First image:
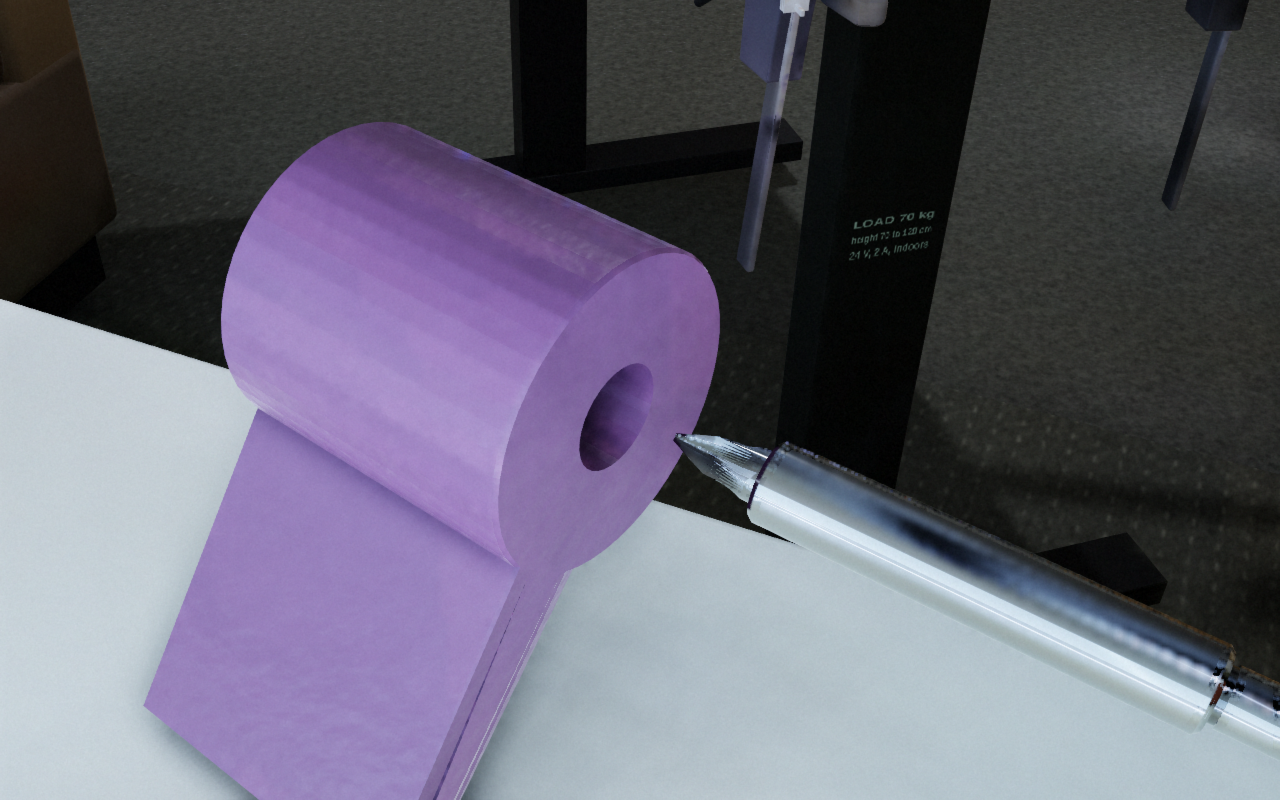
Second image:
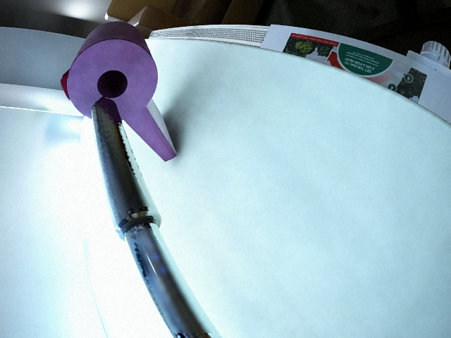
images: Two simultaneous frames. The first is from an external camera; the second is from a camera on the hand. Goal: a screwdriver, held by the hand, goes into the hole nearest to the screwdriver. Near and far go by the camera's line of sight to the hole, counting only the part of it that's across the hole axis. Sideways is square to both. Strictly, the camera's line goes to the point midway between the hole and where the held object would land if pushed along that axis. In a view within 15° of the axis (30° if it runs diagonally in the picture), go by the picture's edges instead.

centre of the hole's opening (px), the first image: [617, 417]
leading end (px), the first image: [675, 436]
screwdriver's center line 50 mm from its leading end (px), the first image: [1124, 648]
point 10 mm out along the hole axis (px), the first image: [688, 455]
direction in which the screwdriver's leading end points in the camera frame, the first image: [-0.86, -0.40, 0.33]
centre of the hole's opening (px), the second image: [112, 84]
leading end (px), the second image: [101, 97]
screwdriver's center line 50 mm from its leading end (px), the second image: [126, 194]
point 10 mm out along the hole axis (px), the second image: [112, 95]
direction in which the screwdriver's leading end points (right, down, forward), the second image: [-0.54, -0.65, 0.53]
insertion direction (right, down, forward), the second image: [-0.42, -0.74, 0.53]
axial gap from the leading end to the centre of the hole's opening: 9.6 mm
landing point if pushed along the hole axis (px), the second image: [102, 86]
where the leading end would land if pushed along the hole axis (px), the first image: [606, 400]
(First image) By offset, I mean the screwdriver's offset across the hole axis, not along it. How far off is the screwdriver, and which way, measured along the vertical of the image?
1.1 mm toward the top
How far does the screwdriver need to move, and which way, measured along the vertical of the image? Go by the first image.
1.1 mm toward the bottom
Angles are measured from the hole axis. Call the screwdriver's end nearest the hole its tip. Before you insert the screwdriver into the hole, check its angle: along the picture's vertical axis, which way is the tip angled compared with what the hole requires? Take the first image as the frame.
Down
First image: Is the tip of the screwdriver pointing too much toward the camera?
Yes
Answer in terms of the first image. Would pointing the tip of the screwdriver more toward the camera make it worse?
Yes
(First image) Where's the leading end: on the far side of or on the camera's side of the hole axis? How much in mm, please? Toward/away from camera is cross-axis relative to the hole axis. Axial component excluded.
camera's side, 4.1 mm
